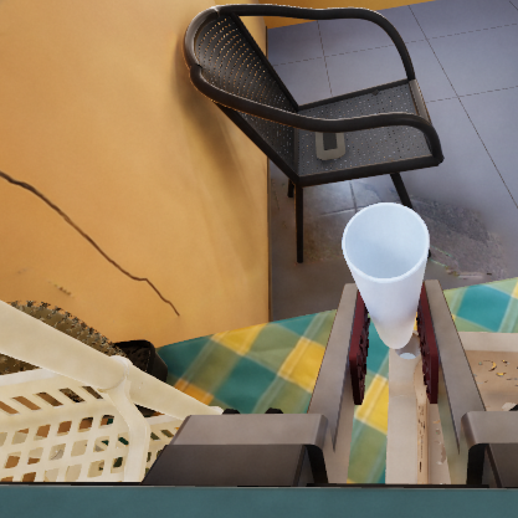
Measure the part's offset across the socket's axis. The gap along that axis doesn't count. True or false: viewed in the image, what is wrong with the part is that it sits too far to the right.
False

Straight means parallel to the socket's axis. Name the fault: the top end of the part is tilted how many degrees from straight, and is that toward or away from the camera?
14 degrees toward the camera

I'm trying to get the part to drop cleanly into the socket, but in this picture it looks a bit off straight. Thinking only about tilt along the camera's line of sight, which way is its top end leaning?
Toward the camera
